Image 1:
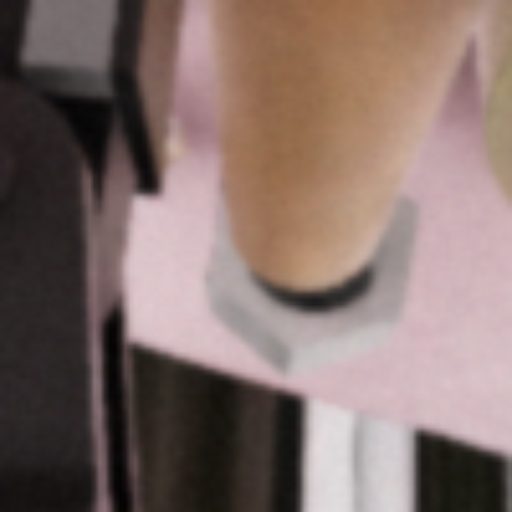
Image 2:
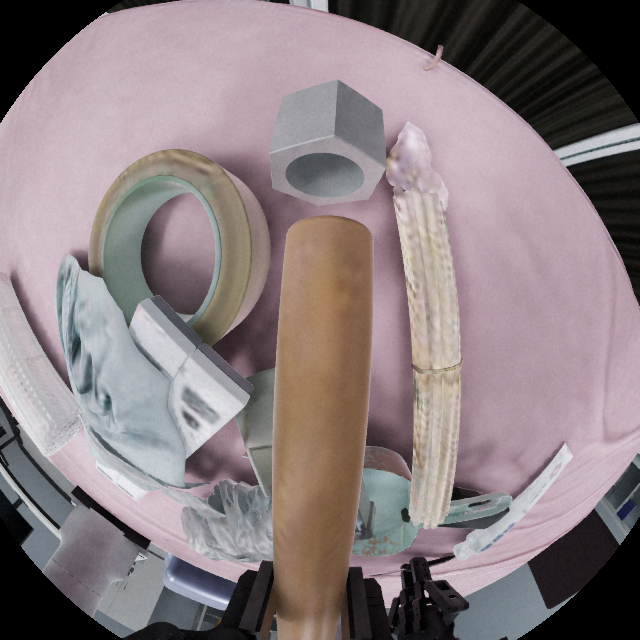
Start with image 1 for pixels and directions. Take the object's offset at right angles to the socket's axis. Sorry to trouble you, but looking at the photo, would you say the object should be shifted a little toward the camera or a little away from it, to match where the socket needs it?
away
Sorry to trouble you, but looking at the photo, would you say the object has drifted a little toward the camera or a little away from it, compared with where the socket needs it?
toward
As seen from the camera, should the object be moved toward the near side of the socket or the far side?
far
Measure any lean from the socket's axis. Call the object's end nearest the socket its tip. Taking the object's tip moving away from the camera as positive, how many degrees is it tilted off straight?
3.3°
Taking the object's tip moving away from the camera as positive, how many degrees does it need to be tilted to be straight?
-3.3°
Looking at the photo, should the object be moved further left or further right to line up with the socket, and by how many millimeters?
Further right, 2.8 mm
